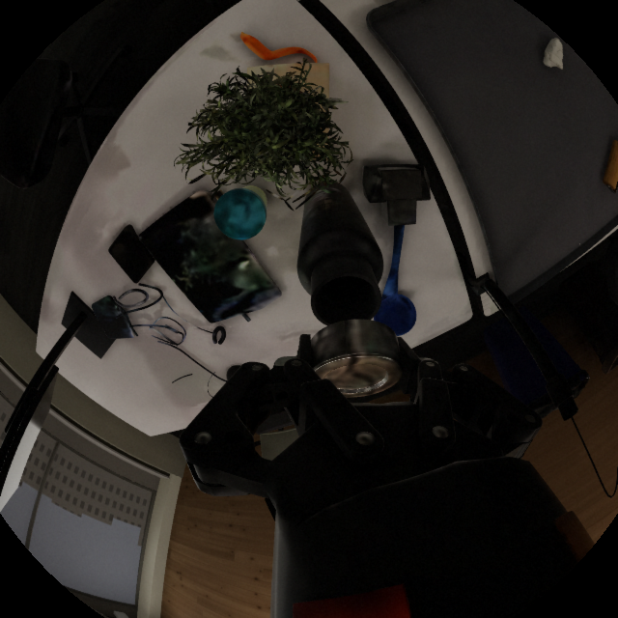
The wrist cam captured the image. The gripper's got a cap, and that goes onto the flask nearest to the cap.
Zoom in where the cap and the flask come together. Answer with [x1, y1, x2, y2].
[250, 230, 420, 400]
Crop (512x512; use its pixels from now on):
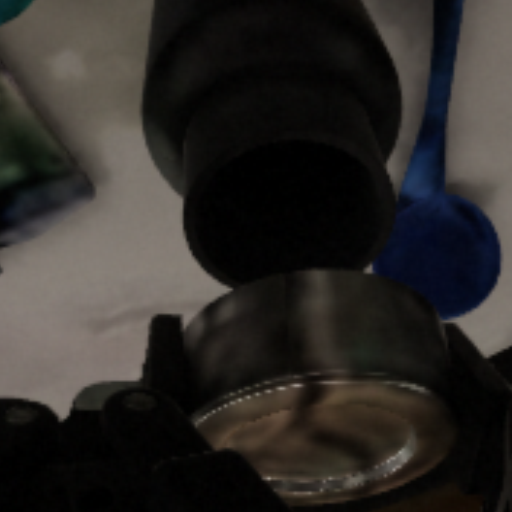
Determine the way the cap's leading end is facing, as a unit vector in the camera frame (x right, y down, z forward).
[0.02, -0.74, 0.67]
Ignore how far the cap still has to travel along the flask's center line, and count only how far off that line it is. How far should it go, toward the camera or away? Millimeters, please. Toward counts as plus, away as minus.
+14.4 mm
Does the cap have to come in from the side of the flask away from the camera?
Yes
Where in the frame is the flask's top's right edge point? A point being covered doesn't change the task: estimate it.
x=397, y=203
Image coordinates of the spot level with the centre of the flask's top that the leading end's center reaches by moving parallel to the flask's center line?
x=298, y=269
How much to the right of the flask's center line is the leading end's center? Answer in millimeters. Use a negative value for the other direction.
0.0
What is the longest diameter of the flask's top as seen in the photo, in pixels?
215 px
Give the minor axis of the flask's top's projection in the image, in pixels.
170 px
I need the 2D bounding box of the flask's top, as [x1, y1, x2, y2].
[182, 128, 396, 300]
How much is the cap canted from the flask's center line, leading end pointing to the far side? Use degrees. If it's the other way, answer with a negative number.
-9
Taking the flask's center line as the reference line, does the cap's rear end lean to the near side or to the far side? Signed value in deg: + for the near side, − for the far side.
-9
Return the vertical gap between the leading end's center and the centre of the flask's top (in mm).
26.4 mm
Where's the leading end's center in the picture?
x=311, y=352
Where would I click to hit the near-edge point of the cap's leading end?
x=297, y=268
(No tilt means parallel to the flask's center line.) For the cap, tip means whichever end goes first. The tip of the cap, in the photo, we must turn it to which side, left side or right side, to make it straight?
left
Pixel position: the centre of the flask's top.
x=290, y=221
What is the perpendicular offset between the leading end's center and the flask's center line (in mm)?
14.4 mm
